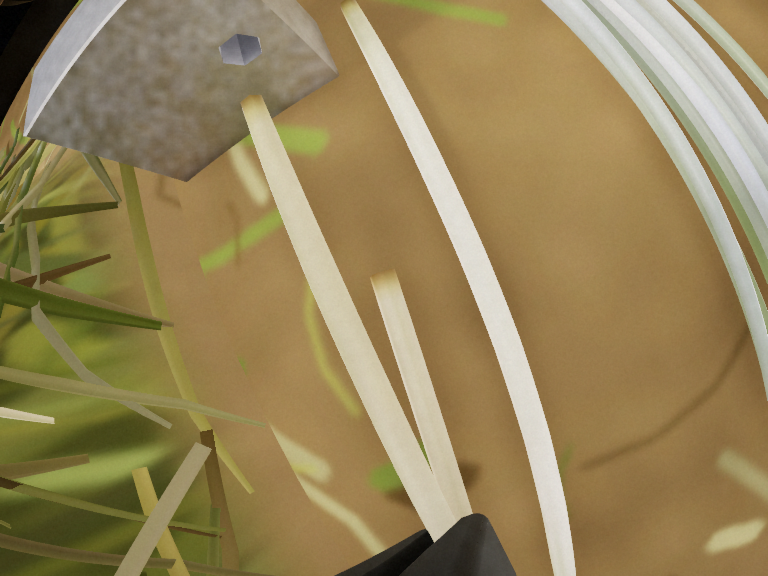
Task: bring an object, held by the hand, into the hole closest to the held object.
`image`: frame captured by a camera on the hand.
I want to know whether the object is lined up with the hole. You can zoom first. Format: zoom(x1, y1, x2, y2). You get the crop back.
zoom(150, 20, 440, 310)
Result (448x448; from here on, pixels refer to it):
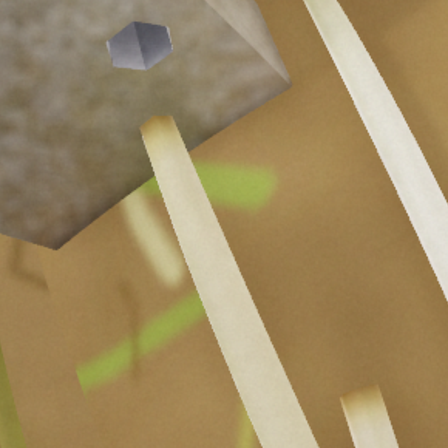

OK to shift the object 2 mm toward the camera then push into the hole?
No. Tilt the object's rear end 6° left, pivoting on its leading end. Then make that move, and push it straight in.

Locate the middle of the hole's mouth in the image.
(140, 46)

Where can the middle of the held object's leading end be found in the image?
(156, 126)

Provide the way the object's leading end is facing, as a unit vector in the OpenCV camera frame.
[-0.44, -0.89, 0.11]

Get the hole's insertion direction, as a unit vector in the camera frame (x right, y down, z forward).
[-0.35, -0.93, 0.15]

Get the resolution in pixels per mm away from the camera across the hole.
6.1

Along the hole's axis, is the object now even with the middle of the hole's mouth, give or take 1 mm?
no

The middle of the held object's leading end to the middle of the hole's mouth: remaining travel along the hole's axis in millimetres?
11 mm

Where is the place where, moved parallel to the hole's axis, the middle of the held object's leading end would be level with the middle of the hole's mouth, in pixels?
(139, 59)
